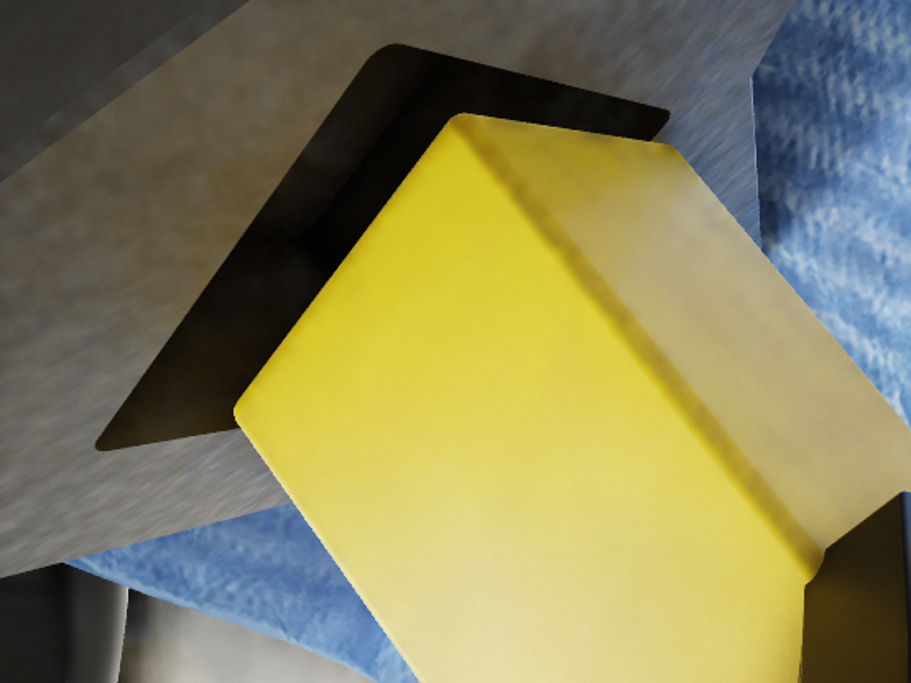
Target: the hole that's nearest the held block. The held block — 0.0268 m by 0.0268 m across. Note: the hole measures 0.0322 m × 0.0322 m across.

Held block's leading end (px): (460, 266)
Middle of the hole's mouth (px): (406, 268)
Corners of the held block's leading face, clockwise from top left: (452, 101), (672, 138), (466, 371), (220, 412)
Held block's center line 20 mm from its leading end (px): (633, 489)
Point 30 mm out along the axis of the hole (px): (683, 636)
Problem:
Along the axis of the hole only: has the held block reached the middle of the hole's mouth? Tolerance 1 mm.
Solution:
Yes
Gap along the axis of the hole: 0.1 mm
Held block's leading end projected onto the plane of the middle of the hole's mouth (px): (460, 265)
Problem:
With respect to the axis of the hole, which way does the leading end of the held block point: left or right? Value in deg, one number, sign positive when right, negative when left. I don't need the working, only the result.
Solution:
0
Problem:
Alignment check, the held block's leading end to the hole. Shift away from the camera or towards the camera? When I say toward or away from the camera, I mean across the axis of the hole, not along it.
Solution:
Towards
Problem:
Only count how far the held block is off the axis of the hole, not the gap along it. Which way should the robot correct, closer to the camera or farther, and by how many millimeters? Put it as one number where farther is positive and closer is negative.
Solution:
-4.8 mm
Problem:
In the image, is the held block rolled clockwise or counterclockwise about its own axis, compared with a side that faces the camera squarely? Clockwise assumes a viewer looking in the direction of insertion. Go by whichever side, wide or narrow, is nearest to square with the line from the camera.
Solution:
Counterclockwise
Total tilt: 0°
